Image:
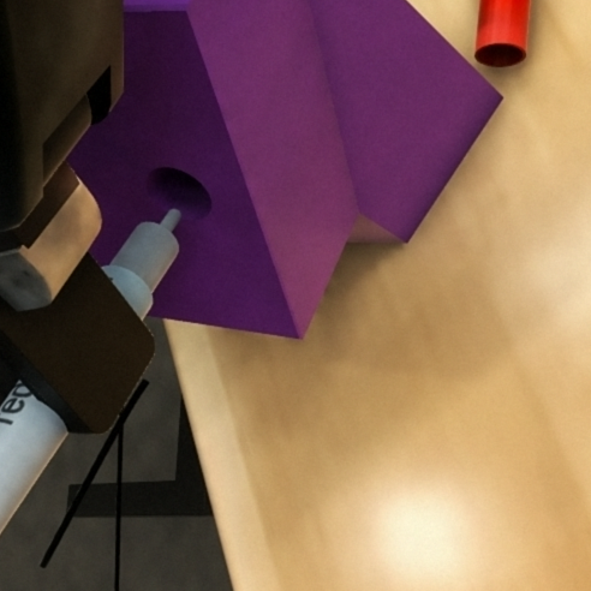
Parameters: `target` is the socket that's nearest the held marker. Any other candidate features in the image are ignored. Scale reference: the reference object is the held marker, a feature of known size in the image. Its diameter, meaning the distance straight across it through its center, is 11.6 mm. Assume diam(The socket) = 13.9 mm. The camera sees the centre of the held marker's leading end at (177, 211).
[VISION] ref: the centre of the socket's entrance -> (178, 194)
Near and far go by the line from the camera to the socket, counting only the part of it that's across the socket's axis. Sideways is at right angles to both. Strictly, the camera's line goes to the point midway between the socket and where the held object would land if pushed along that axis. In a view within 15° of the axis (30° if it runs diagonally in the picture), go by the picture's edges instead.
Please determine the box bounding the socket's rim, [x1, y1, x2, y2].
[145, 167, 211, 220]
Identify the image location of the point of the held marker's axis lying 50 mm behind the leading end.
(46, 401)
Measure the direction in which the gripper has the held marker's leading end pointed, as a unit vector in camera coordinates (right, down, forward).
[0.42, -0.70, 0.58]
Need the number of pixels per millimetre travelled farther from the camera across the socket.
3.1
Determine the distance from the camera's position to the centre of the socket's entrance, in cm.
19.2 cm
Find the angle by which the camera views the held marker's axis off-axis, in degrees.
49°
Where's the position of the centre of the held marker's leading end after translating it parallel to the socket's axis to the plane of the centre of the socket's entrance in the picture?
(181, 204)
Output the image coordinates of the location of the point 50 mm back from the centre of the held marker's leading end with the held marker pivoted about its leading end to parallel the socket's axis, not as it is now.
(57, 419)
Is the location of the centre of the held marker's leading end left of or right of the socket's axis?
right
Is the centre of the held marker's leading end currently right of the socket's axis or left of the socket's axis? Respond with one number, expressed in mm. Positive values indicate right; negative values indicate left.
+1.4
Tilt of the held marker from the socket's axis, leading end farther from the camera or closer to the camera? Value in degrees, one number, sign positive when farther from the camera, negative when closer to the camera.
+5
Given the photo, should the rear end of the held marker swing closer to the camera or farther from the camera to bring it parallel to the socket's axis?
farther
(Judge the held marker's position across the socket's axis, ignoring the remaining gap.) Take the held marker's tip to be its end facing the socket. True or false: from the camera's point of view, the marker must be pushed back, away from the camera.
False
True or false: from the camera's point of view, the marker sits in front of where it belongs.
False
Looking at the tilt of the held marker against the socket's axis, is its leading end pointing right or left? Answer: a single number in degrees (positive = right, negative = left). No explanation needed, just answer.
+3
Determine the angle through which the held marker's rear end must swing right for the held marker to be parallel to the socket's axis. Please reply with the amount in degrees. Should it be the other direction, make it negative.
+3
